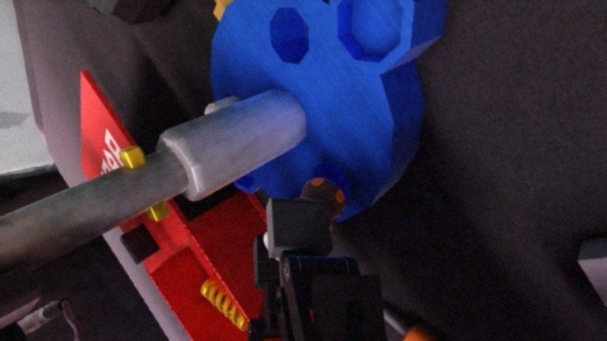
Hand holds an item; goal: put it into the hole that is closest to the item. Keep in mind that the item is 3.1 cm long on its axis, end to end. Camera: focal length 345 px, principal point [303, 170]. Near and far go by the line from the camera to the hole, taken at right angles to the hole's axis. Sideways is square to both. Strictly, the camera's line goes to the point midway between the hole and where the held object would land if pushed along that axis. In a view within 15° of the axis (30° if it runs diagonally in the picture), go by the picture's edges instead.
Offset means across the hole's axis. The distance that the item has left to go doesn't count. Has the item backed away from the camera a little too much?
No
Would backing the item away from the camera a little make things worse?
No
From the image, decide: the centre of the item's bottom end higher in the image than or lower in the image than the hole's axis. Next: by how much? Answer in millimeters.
2.6 mm lower
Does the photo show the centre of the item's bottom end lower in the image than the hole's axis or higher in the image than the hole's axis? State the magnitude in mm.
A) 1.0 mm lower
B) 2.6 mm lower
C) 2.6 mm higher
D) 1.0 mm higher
B
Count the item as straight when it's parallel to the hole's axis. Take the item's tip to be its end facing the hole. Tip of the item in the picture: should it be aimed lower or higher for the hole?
lower
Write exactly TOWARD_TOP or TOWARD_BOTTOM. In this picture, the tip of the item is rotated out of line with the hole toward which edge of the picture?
TOWARD_TOP
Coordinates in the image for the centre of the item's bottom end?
[326, 194]
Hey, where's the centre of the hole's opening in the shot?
[330, 183]
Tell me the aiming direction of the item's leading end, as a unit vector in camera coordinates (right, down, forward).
[0.49, -0.57, 0.65]
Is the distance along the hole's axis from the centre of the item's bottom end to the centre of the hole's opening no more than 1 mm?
no
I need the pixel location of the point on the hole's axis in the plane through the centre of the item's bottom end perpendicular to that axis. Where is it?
[321, 190]
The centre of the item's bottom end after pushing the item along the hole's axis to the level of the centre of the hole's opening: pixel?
[336, 186]
